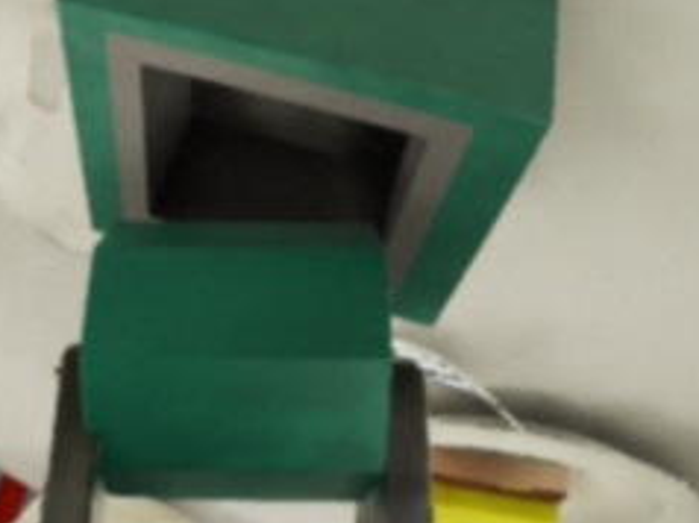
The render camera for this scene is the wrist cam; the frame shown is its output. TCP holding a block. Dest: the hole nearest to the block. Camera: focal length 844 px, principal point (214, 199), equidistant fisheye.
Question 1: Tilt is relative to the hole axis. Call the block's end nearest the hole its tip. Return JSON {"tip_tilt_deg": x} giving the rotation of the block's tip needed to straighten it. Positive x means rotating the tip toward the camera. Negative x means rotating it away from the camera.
{"tip_tilt_deg": 3}
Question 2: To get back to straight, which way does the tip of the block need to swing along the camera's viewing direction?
Toward the camera
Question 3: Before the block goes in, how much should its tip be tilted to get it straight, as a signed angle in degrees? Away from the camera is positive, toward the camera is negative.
-3°
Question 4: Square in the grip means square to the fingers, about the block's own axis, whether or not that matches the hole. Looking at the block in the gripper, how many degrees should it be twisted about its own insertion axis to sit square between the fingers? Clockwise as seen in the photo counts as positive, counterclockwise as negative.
7°
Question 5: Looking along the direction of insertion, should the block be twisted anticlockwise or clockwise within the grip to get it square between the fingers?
clockwise
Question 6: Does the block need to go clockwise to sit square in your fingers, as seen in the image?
Yes
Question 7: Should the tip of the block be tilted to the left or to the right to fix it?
The tip should be tilted to the right.
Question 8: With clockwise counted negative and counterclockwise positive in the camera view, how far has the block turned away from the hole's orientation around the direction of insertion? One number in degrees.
+5°
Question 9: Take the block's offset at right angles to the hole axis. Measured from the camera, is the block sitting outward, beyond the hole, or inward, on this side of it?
Outward
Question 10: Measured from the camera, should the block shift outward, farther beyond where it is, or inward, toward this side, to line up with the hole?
Inward
